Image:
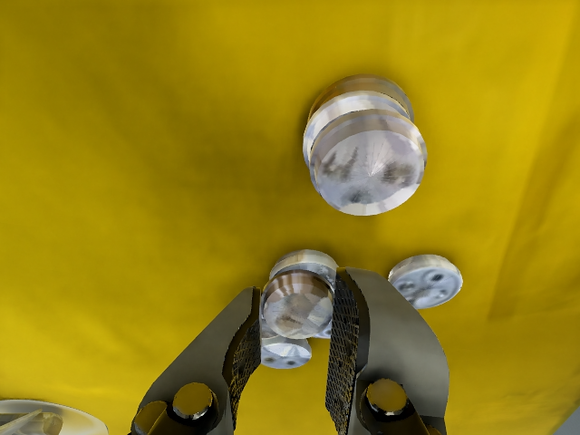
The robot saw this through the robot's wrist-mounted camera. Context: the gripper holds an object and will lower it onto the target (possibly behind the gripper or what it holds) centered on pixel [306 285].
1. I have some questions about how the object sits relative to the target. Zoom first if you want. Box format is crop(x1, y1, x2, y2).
crop(220, 200, 380, 360)
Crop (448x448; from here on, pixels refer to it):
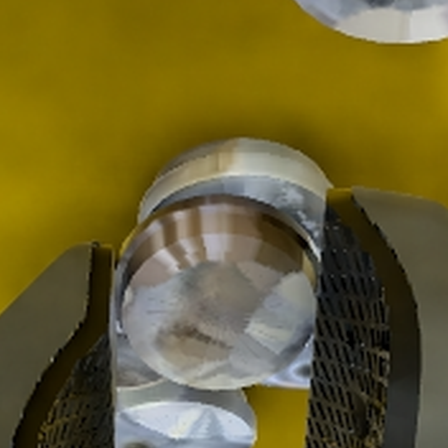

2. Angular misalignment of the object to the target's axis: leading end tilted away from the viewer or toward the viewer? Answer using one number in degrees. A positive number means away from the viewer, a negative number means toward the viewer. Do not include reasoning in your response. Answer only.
19

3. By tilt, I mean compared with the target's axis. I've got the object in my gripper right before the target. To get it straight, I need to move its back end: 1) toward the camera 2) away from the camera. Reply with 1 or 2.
2

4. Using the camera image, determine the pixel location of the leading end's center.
[217, 280]

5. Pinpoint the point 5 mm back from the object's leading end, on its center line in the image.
[219, 306]

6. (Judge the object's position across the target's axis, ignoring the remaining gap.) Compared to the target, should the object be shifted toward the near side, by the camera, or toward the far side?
Toward the near side, 2.9 mm.

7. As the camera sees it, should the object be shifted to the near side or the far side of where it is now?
the near side

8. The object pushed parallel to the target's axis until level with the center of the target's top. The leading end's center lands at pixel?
[217, 253]

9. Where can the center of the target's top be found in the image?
[241, 238]

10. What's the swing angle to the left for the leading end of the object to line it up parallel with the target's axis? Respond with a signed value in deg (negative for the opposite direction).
-1

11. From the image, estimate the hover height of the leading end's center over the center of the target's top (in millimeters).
4.1

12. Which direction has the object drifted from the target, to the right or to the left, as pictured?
It has drifted to the left.
